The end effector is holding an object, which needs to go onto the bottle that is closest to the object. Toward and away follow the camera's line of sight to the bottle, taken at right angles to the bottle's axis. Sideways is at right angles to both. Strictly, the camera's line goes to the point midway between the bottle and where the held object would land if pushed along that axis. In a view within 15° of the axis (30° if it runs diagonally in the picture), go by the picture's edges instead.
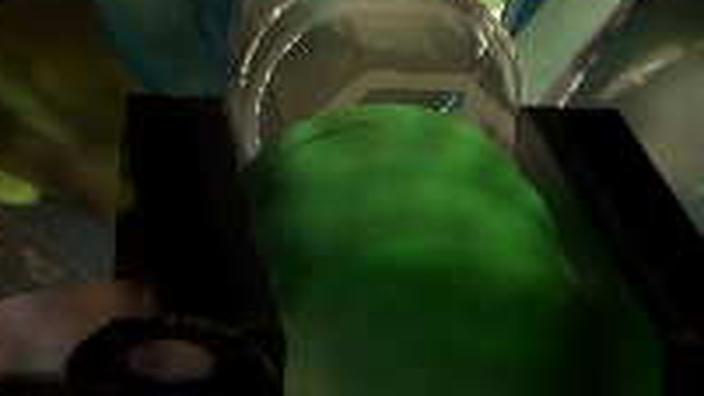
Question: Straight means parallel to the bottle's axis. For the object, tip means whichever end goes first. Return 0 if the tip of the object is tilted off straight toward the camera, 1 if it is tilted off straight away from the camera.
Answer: 0

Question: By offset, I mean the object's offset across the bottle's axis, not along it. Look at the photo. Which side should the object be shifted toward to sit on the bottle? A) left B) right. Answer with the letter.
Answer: B

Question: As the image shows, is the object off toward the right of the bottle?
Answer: No
